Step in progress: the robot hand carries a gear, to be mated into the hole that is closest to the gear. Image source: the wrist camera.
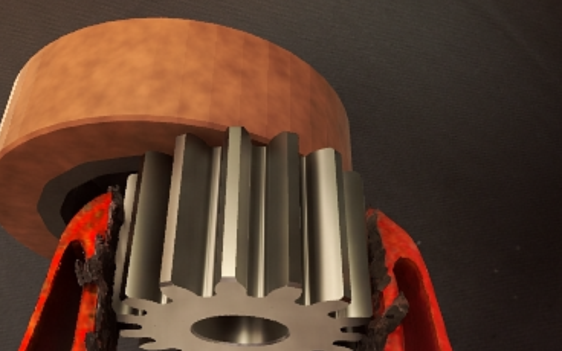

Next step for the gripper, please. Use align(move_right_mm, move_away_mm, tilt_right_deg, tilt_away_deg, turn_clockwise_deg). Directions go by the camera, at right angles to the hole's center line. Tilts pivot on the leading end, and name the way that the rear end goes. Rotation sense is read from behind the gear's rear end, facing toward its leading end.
align(-13.6, 17.2, -1, 0, 0)
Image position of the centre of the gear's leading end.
[244, 195]
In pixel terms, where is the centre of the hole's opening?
[171, 228]
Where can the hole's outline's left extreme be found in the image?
[61, 218]
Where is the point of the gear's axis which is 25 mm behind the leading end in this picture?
[240, 330]
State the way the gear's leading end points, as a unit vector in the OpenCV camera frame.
[0.04, -0.84, 0.54]
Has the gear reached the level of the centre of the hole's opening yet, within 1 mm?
Yes
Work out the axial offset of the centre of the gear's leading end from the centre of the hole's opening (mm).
0.5 mm
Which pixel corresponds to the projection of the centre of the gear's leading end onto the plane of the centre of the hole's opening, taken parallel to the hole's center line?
[244, 192]
